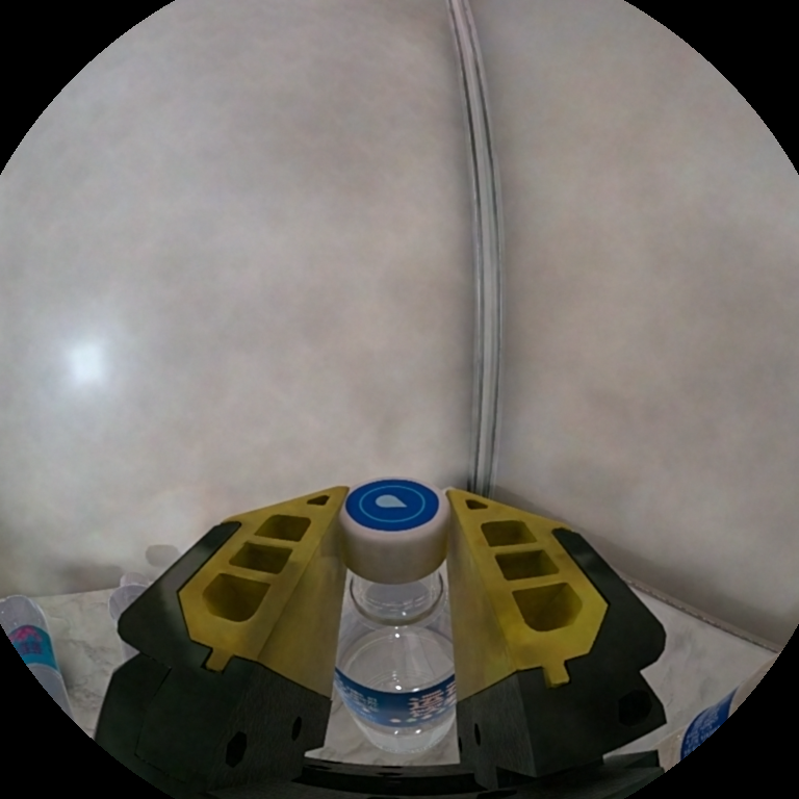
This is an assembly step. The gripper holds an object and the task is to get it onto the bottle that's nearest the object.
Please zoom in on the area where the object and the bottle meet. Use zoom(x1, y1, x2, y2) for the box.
zoom(320, 480, 490, 650)
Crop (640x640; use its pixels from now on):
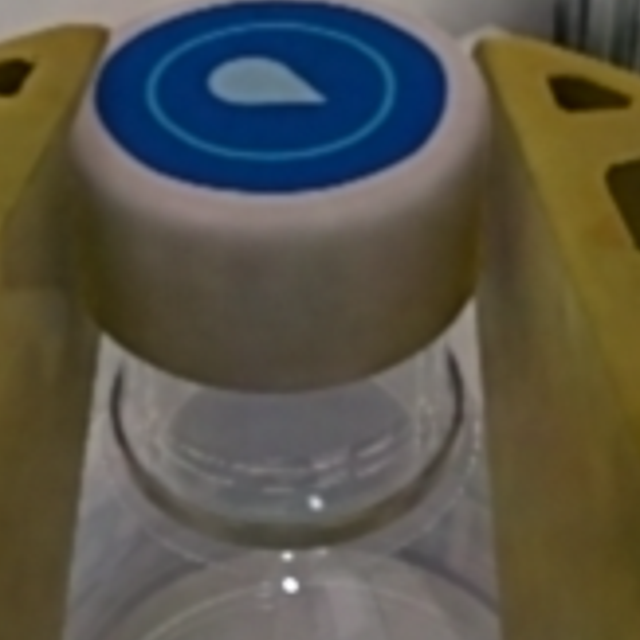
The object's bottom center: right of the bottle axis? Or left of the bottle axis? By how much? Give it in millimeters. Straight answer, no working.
0 mm
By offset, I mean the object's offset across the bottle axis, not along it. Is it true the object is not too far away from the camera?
Yes
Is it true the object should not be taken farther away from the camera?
No
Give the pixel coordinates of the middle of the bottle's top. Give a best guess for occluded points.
[280, 283]
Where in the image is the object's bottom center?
[276, 246]
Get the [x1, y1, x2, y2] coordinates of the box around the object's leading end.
[71, 129, 482, 396]
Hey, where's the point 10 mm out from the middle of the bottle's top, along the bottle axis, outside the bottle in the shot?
[275, 190]
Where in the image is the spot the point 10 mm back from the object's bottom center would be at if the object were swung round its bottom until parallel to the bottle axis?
[270, 145]
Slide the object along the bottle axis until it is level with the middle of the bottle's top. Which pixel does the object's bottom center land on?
[279, 299]
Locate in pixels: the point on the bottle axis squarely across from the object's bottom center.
[277, 231]
